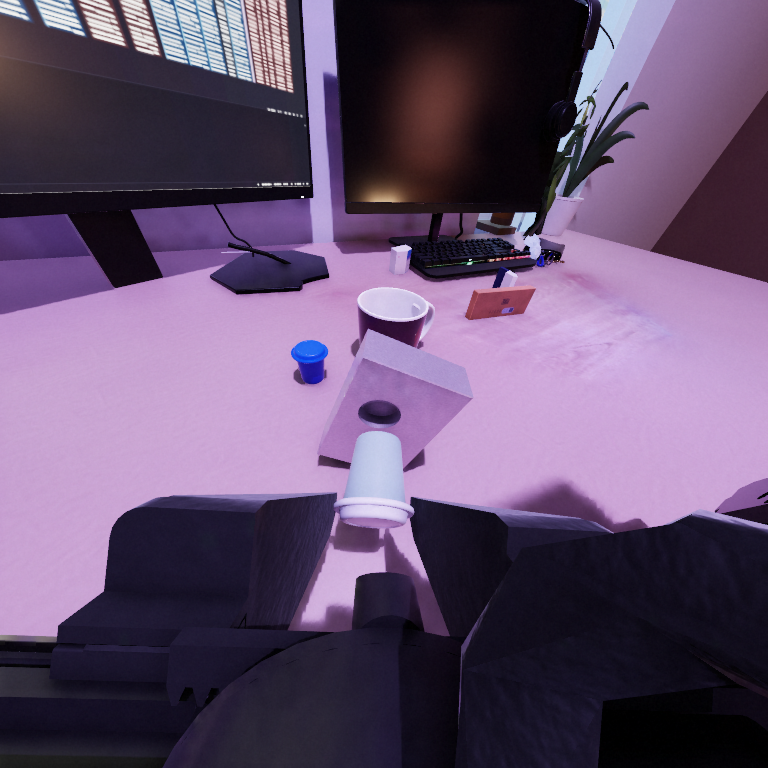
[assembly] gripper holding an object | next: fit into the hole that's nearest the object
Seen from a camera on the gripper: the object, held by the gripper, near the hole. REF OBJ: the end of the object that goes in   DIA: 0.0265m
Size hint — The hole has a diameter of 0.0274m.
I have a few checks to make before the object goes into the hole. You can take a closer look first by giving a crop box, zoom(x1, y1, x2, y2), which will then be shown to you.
zoom(300, 400, 490, 590)
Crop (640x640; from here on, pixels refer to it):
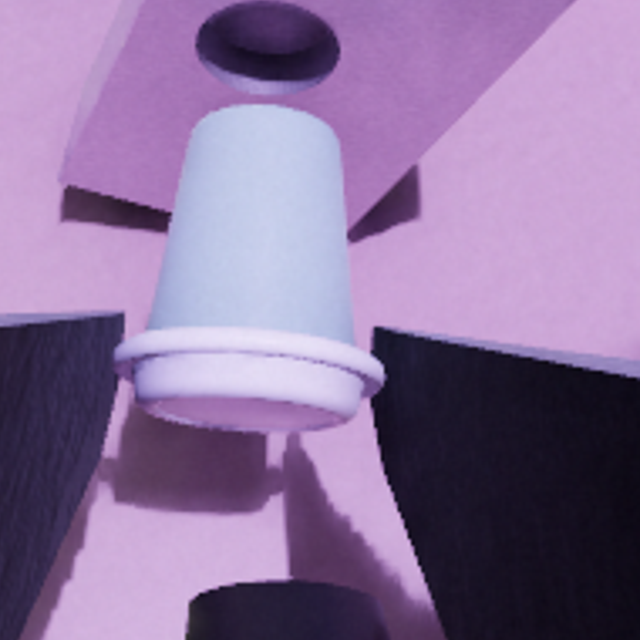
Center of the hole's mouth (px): (267, 50)
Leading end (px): (265, 134)
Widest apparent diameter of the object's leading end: 147 px
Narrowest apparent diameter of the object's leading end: 64 px
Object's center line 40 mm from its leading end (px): (246, 401)
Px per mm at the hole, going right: 5.3
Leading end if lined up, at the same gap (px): (259, 149)
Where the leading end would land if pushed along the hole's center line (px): (273, 35)
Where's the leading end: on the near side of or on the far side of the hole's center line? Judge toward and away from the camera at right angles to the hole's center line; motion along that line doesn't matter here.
Near side
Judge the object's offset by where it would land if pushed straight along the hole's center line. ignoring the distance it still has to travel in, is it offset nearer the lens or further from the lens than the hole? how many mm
nearer the lens, 4 mm
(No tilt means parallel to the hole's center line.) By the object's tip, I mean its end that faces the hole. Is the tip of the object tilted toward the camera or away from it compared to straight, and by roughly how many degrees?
Toward the camera, 10°
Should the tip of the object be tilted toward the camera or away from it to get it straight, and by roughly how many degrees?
Away from the camera, 10°
